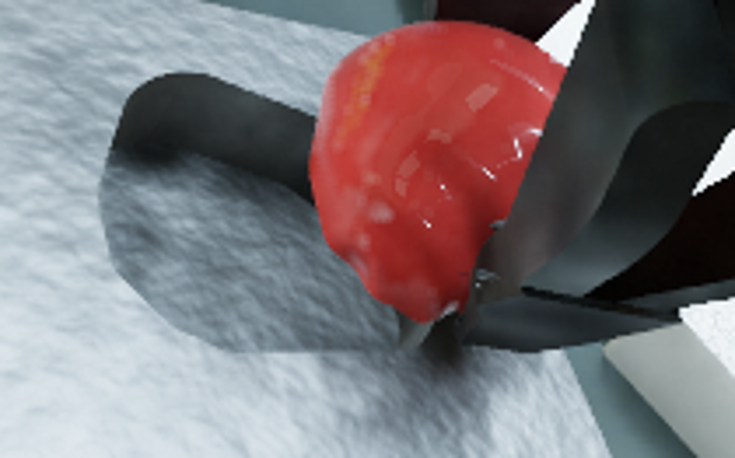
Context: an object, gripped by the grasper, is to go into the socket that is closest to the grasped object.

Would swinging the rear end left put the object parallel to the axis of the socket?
Yes
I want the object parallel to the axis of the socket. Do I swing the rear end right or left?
Left
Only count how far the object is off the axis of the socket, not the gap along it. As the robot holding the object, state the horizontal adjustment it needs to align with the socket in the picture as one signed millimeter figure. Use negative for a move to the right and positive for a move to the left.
+17.9 mm
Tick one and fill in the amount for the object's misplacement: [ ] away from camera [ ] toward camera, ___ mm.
Away from camera, 17.2 mm
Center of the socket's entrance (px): (282, 222)
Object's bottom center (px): (449, 207)
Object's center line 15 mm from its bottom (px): (507, 155)
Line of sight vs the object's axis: 52.4°
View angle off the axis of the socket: 47.4°
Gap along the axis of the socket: 8.5 mm
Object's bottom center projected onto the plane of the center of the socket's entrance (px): (422, 238)
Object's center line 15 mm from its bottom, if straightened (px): (499, 147)
